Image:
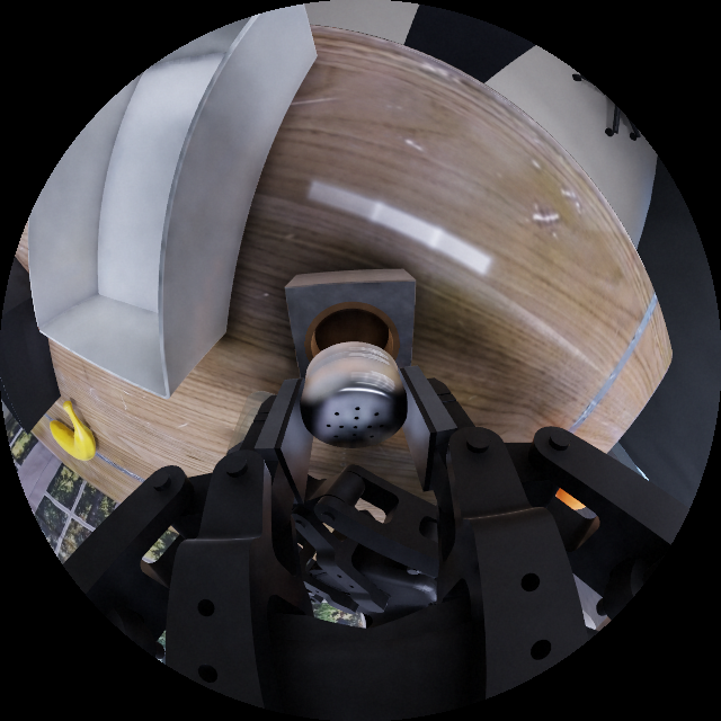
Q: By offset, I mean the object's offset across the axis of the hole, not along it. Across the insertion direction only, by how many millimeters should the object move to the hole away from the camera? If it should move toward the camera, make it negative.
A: -1.7 mm
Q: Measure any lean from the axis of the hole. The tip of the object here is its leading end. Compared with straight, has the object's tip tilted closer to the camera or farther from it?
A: Closer to the camera.
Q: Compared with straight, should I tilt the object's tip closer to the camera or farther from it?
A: Farther from the camera.
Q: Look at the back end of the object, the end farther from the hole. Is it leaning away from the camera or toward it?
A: Away
